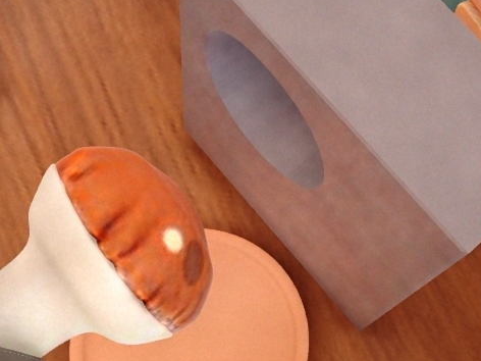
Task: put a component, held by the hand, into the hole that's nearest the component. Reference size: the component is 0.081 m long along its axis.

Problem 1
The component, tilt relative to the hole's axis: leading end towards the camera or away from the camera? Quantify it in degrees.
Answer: towards, 3 degrees
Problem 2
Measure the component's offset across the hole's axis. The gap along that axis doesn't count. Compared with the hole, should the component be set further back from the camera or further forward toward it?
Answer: Further back
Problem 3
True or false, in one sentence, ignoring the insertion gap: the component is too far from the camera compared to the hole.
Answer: False, it is not too far from the camera.
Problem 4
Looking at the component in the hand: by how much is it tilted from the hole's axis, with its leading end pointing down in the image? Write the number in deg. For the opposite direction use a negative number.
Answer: 4
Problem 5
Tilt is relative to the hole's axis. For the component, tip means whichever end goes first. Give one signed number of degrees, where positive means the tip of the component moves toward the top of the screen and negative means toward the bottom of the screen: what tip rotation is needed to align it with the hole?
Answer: 4
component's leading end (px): [188, 202]
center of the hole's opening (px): [261, 112]
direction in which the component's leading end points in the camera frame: [0.79, -0.54, 0.29]
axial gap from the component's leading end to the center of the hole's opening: 3.2 cm
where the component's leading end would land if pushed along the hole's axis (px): [286, 128]
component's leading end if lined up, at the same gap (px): [166, 183]
